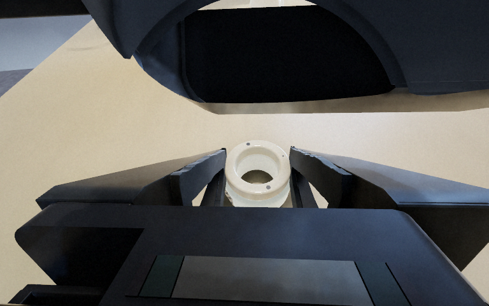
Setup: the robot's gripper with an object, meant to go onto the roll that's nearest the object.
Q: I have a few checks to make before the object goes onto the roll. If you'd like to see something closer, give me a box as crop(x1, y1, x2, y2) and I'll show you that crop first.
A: crop(180, 120, 330, 270)
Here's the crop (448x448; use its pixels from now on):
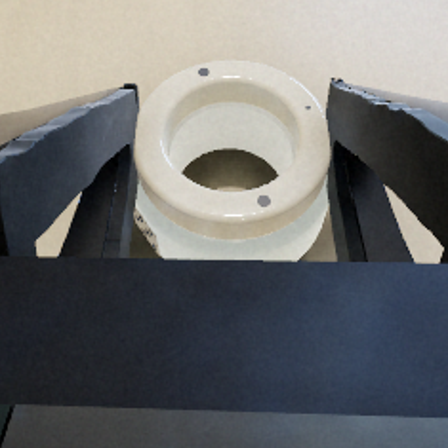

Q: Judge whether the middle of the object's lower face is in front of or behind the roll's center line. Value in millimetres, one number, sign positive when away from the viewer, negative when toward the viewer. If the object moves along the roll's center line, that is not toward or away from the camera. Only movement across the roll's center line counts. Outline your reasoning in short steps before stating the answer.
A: Lower end at (230, 154), roll at (230, 154)
Gap along the axis ≈ 2.8 mm
Pushed straight on, it lands at (230, 161)
Its miss has a component of 7.2 px toward the viewer
Scale that way ≈ 4.01 px/mm
Offset = 7.2 / 4.01 = 1.8 mm
=> -1.8

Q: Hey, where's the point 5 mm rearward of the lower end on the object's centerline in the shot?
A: (231, 140)

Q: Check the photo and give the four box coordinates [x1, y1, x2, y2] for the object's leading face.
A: [136, 82, 326, 242]

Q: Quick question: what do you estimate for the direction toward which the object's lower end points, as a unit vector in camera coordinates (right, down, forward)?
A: [0.05, 0.63, 0.78]

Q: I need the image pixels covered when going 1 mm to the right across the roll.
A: 4.8

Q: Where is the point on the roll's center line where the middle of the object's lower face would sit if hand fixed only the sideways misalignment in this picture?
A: (230, 146)
